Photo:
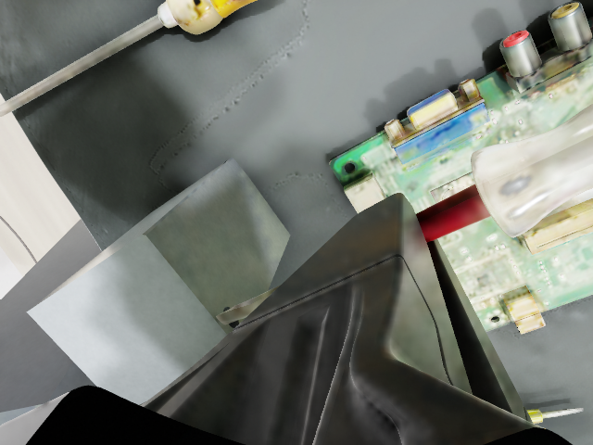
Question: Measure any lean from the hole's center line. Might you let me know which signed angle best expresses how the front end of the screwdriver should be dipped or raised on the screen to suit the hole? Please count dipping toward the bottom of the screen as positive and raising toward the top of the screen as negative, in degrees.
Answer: +3°

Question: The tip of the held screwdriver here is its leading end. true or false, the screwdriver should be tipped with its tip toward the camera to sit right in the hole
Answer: true

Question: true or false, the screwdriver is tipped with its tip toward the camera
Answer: false

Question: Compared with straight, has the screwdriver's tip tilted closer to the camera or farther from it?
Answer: Farther from the camera.

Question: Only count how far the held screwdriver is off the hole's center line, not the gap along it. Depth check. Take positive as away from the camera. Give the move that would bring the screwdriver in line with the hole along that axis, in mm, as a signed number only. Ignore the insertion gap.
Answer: +5.8

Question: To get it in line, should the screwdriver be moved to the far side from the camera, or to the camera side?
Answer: To the far side from the camera, 5.8 mm.

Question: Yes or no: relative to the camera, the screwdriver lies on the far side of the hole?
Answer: No
